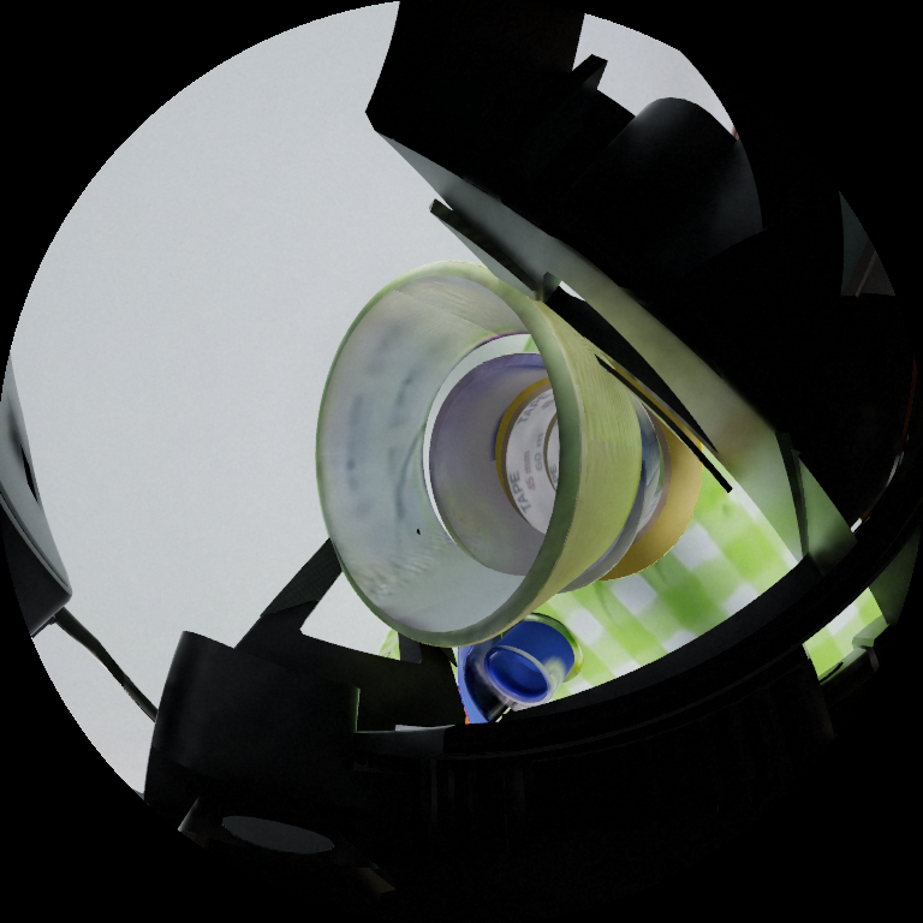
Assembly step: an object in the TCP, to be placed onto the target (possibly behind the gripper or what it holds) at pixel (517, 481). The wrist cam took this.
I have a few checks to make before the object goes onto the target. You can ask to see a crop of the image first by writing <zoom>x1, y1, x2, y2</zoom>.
<zoom>240, 160, 800, 720</zoom>
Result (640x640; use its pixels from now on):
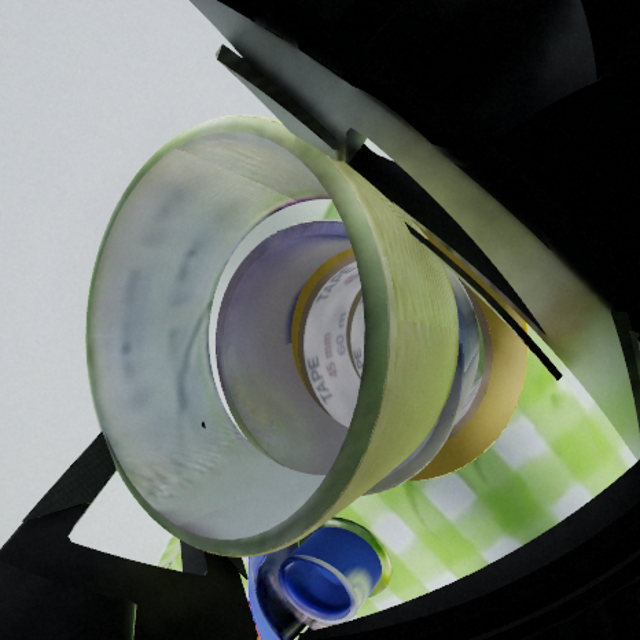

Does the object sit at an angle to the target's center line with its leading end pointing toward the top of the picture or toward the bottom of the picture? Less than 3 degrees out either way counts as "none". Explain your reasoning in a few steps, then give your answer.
Leading end at (302, 336)
30 mm back along its center line: (220, 335)
If it were straight, that would be at (223, 357)
The difference has a component of 21.6 px toward the top of the picture
At about 4.82 px/mm, that's 21.6 / 4.82 = 4.5 mm
Its rear end leans asin(4.5 / 30) = 9° that way, so its leading end points toward the bottom of the picture
Final answer: Down

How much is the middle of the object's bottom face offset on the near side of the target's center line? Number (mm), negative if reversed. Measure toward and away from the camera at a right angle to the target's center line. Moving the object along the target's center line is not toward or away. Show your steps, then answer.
Leading end at (302, 336), target at (316, 367)
Gap along the axis ≈ 7.1 mm
Pushed straight on, it lands at (315, 333)
Its miss has a component of 9.9 px to the near side
Scale that way ≈ 2.93 px/mm
Offset = 9.9 / 2.93 = 3.4 mm
Final answer: 3.4

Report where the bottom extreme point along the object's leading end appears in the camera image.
(336, 487)

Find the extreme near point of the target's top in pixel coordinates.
(458, 322)

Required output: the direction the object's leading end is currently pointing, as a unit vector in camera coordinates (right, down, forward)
[0.67, -0.01, 0.74]
